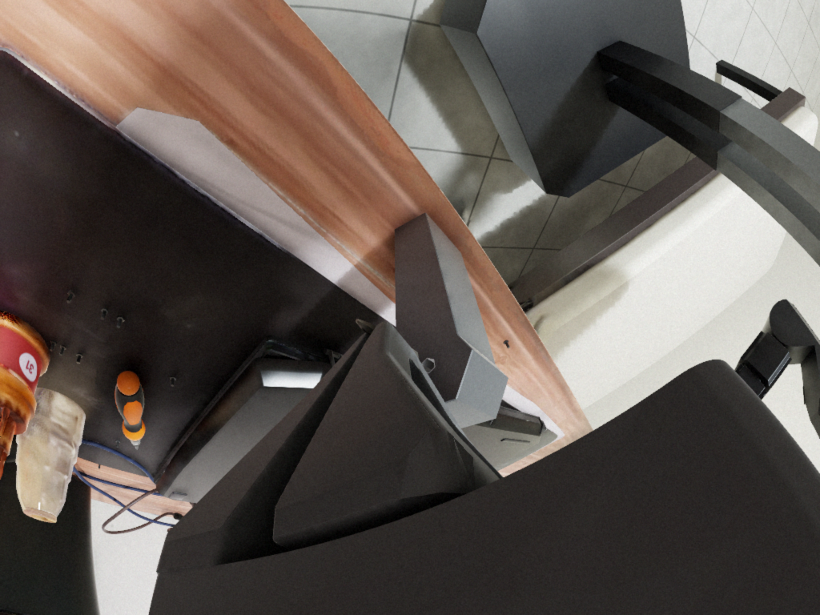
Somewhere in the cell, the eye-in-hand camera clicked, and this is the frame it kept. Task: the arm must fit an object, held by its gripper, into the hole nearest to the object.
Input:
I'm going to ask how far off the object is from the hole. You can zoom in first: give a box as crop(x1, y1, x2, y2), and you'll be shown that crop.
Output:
crop(340, 310, 440, 410)
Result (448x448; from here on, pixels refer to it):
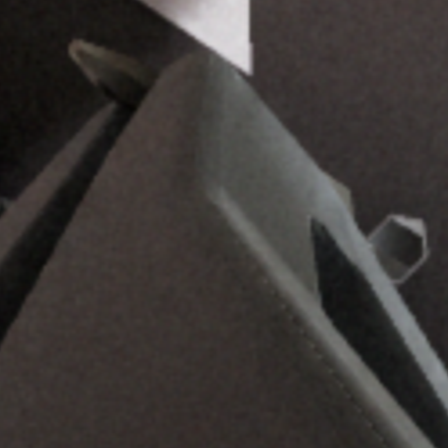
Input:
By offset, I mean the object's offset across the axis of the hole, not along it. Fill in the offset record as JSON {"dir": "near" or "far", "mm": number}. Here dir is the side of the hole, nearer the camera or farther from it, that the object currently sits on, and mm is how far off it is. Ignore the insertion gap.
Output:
{"dir": "far", "mm": 2.5}
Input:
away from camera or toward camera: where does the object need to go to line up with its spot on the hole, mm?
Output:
toward camera, 2.5 mm
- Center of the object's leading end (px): (328, 212)
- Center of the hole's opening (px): (395, 249)
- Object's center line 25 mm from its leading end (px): (105, 67)
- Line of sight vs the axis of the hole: 37°
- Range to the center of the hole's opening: 12.2 cm
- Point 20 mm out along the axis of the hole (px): (233, 153)
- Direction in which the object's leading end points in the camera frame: [0.54, 0.45, 0.71]
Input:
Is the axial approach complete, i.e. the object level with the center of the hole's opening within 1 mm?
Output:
No
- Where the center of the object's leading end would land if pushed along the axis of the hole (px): (371, 237)
